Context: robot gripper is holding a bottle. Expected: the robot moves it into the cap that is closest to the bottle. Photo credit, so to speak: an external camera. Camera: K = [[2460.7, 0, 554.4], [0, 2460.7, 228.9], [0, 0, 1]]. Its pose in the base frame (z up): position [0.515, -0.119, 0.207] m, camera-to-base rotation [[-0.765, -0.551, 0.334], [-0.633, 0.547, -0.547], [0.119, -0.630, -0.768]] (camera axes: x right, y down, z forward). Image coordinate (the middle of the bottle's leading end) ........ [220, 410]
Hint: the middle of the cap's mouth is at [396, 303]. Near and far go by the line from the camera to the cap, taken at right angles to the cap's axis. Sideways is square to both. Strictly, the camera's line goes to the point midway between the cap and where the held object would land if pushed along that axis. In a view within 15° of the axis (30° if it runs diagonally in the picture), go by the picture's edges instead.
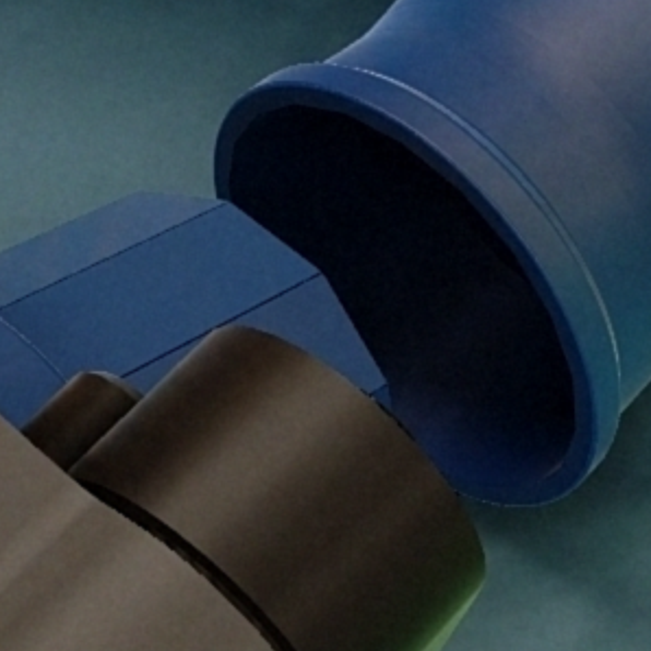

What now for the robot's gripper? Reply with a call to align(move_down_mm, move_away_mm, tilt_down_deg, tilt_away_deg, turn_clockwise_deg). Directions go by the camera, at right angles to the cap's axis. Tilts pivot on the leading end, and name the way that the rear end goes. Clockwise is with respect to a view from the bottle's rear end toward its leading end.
align(2.8, -1.3, 8, 16, 0)
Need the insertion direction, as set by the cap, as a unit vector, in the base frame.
[0.00, -1.00, 0.00]
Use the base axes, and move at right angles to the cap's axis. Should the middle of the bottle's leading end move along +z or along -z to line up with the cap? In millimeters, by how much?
0 mm
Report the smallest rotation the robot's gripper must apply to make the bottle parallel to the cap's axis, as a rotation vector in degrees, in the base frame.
[-18, 0, 0]
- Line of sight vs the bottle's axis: 49.5 degrees
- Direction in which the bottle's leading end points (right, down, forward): [0.57, -0.32, 0.76]
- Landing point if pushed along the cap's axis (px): [371, 284]
